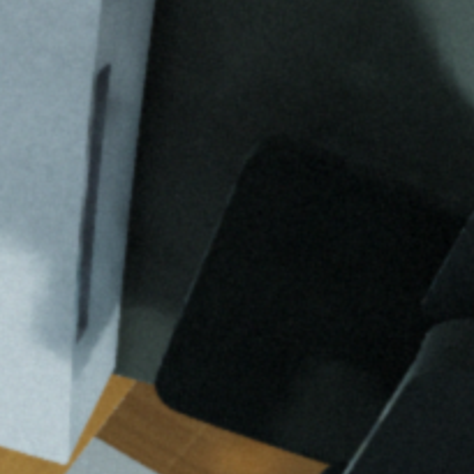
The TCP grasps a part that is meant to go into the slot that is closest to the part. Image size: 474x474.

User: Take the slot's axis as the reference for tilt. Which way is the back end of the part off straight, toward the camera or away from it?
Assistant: Away from the camera, by 8°.
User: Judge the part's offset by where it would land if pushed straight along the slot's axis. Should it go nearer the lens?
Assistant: No
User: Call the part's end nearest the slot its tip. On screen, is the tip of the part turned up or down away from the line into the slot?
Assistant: up
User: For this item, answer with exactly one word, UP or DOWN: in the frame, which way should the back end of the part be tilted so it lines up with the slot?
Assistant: UP
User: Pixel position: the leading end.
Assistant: (197, 273)
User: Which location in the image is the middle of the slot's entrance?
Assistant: (90, 213)
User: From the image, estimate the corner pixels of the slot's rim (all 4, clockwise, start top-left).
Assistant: (97, 71), (111, 61), (87, 327), (76, 346)
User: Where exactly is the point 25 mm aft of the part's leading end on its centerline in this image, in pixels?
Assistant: (299, 312)
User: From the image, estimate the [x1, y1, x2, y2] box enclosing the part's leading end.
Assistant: [148, 136, 253, 390]
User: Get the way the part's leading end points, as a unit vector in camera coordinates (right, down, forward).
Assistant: [-0.92, -0.38, -0.07]
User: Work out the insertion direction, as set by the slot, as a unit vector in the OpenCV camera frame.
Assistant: [-0.98, -0.20, 0.04]
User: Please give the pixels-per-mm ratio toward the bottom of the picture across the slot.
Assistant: 4.0
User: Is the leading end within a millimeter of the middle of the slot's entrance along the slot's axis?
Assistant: no
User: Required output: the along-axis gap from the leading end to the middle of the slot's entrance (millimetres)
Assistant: 31 mm
